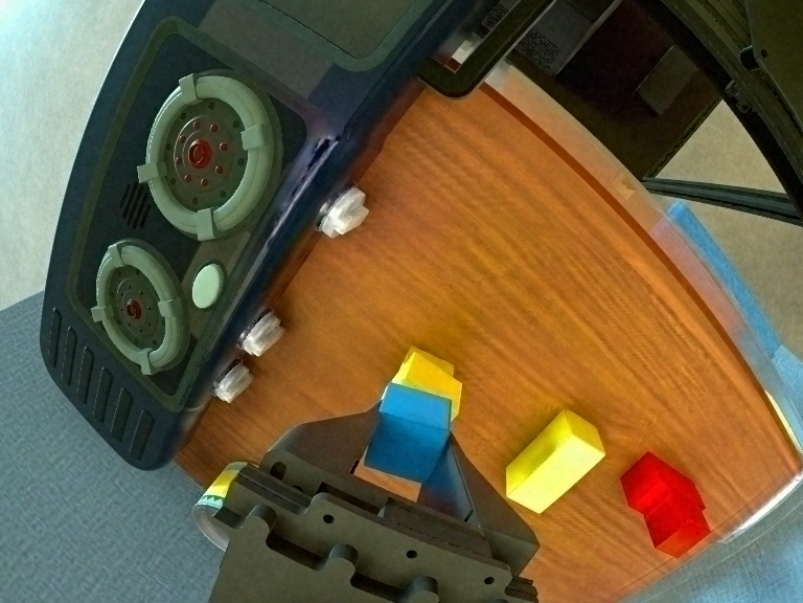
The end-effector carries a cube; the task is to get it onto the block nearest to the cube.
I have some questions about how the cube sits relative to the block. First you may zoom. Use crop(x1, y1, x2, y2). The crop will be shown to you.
crop(330, 340, 470, 480)
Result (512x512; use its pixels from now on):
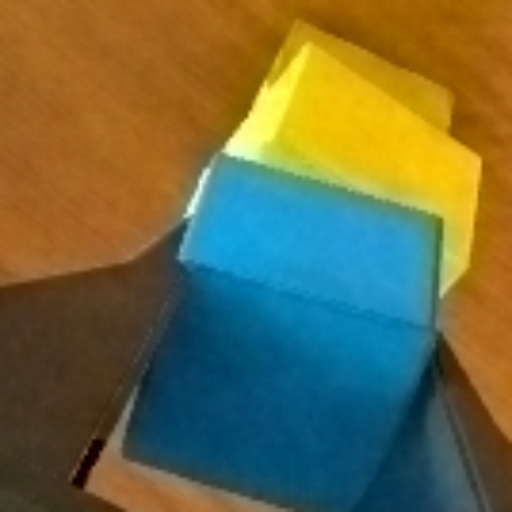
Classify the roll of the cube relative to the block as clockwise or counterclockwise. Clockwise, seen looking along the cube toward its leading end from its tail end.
counterclockwise
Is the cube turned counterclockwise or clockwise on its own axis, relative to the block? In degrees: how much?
counterclockwise, 19°
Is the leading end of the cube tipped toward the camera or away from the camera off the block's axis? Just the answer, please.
away
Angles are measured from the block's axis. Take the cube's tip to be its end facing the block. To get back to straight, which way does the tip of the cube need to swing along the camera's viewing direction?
Toward the camera
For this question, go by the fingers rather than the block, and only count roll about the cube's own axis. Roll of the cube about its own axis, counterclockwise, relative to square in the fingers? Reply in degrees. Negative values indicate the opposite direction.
10
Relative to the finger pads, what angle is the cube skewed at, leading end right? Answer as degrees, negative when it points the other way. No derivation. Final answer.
0
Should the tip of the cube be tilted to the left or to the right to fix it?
The tip should be tilted to the right.
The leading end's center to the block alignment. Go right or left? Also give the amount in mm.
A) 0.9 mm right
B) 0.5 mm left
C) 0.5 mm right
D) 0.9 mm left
A
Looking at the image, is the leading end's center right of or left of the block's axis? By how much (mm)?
left, 0.9 mm
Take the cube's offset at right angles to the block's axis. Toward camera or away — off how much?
1.7 mm toward the camera.
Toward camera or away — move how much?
1.7 mm away from the camera.
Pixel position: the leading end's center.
[300, 276]
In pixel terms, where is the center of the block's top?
[307, 276]
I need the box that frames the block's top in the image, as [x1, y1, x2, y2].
[151, 133, 472, 404]
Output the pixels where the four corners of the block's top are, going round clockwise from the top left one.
[270, 133], [472, 267], [341, 404], [151, 283]
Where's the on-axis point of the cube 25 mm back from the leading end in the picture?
[274, 381]
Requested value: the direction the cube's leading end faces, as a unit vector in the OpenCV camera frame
[0.14, -0.22, 0.97]
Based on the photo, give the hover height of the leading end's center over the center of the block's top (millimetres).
2.9 mm
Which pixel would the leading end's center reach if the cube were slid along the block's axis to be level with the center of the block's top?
[304, 264]
